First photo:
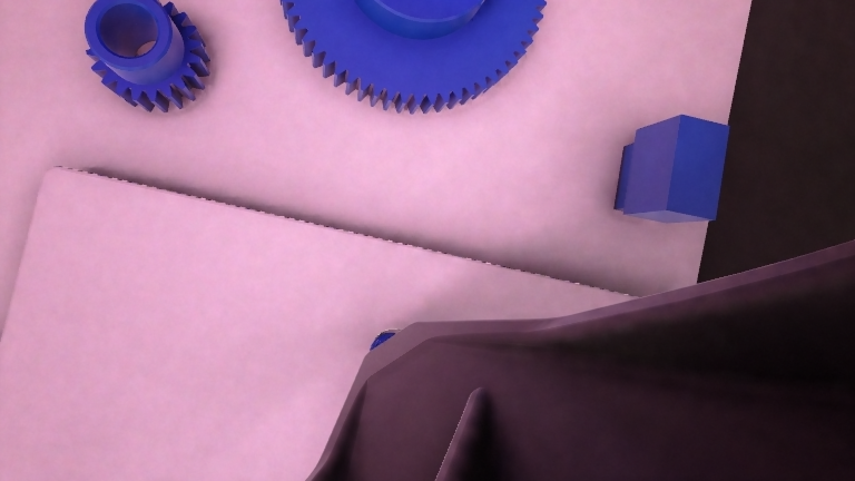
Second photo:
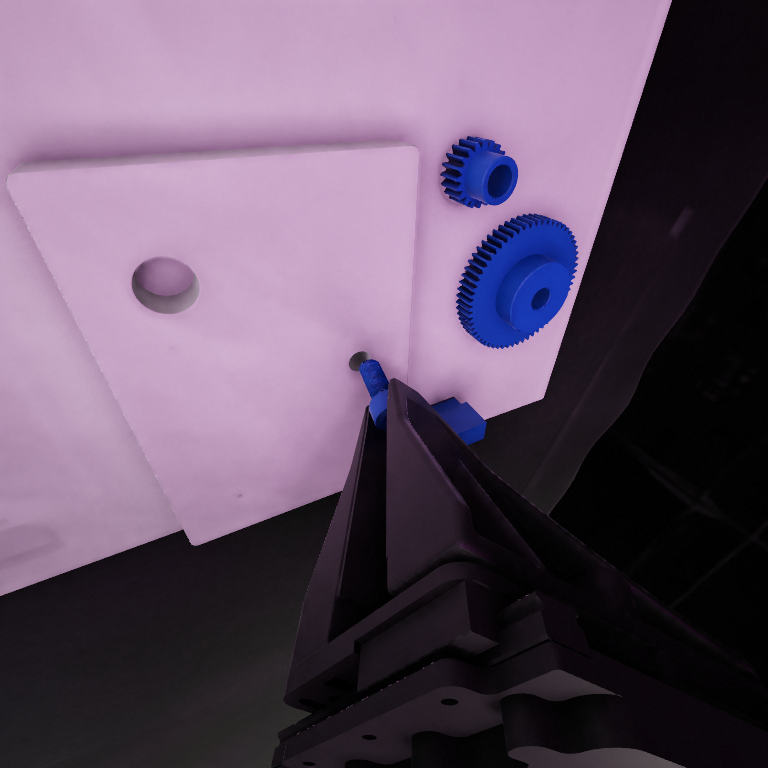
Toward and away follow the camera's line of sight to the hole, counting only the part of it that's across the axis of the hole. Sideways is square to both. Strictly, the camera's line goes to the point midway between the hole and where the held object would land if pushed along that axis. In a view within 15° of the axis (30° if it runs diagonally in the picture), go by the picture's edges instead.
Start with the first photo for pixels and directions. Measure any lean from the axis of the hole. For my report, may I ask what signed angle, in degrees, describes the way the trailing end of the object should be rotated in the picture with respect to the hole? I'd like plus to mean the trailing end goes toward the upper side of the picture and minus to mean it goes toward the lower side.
+8°
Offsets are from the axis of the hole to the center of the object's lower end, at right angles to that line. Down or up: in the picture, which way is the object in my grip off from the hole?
up
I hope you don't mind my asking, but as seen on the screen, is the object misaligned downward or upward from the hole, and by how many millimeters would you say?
Upward, 1.2 mm
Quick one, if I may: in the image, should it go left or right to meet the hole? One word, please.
right
